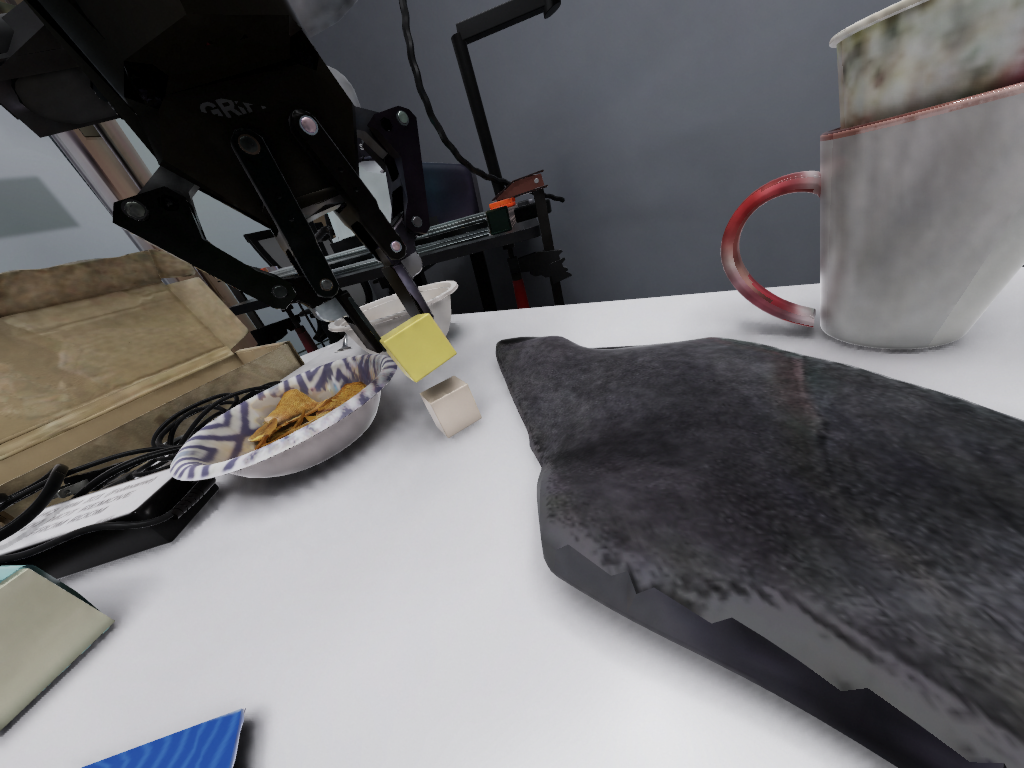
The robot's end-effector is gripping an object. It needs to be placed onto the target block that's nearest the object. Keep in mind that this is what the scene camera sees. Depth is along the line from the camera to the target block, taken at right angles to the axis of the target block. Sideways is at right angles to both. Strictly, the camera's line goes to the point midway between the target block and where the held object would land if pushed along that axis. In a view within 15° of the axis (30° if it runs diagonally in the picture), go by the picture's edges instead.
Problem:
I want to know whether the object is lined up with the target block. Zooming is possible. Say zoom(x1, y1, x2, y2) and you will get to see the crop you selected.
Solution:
zoom(370, 290, 510, 430)
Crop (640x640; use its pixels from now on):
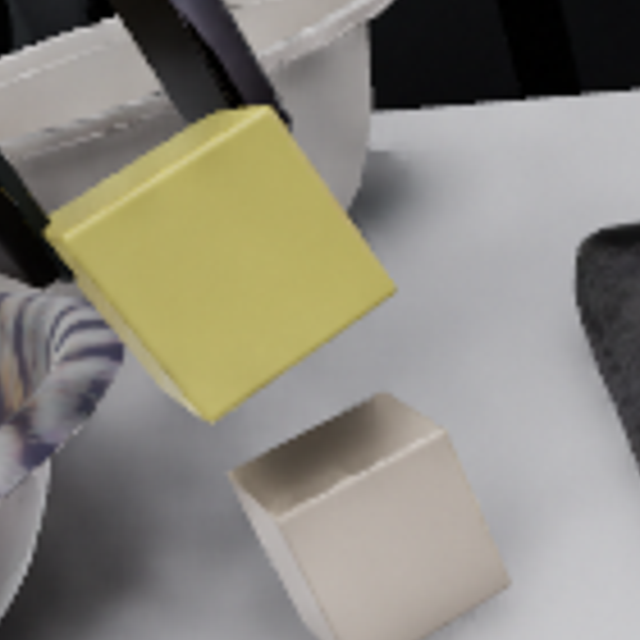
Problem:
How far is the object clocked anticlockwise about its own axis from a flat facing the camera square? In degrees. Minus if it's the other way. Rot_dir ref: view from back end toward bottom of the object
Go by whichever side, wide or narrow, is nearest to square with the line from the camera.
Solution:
9
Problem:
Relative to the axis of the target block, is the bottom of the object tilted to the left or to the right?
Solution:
right
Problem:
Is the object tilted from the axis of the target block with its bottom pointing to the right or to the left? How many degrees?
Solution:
11° right
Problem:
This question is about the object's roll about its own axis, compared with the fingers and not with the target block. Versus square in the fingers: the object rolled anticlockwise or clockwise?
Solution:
clockwise
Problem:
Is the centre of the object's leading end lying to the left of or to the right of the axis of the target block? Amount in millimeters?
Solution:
1.3 mm left
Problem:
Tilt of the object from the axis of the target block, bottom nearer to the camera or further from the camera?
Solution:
nearer
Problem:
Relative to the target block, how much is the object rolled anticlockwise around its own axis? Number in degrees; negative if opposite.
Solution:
-1
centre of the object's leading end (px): [278, 345]
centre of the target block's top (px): [333, 448]
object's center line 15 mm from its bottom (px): [213, 251]
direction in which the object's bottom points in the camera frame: [0.46, 0.79, 0.41]
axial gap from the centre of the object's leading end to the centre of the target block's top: 18.3 mm
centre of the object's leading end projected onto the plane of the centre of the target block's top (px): [327, 458]
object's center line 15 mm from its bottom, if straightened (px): [234, 244]
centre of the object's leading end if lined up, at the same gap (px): [285, 336]
